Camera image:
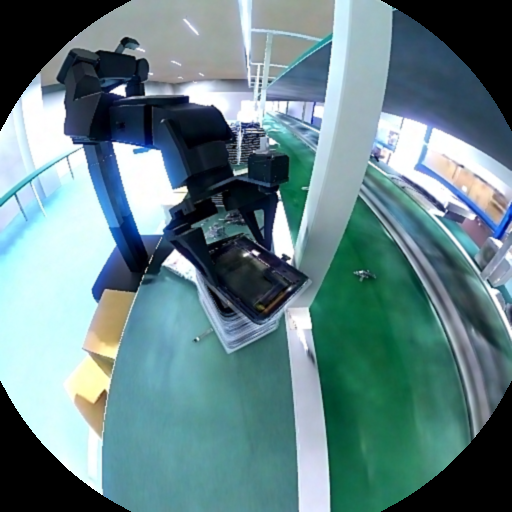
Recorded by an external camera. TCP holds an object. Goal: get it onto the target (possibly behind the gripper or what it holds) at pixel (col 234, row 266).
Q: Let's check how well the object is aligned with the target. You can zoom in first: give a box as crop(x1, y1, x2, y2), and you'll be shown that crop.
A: crop(130, 220, 380, 470)
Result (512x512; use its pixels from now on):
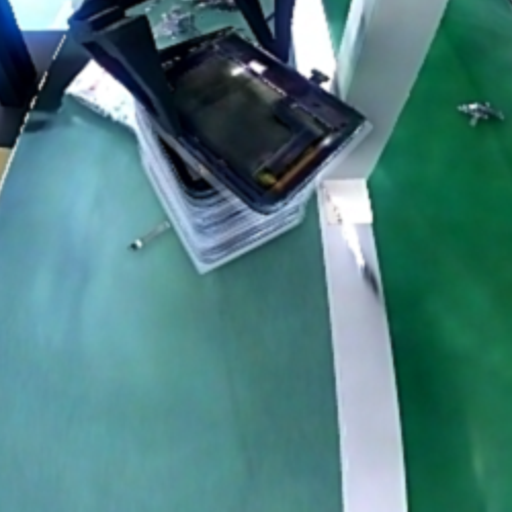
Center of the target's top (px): [214, 95]
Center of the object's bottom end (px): [245, 111]
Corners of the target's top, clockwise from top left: [121, 61], [232, 25], [325, 134], [190, 198]
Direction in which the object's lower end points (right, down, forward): [-0.07, 0.72, 0.69]
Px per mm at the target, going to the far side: 1.1
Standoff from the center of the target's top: 3.5 mm
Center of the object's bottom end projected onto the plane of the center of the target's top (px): [244, 115]
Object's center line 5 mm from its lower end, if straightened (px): [245, 106]
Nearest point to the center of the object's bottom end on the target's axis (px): [214, 92]
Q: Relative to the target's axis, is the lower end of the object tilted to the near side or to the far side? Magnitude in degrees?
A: Near side, 0.7 degrees
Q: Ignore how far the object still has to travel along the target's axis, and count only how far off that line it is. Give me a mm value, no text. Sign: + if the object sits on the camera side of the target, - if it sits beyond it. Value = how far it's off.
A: 16.0
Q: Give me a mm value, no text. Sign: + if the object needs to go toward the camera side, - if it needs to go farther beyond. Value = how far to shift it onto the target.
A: -16.0
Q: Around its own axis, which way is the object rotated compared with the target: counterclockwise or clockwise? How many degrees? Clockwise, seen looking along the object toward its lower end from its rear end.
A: Counterclockwise, 15.5 degrees
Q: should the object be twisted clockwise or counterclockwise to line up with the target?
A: clockwise
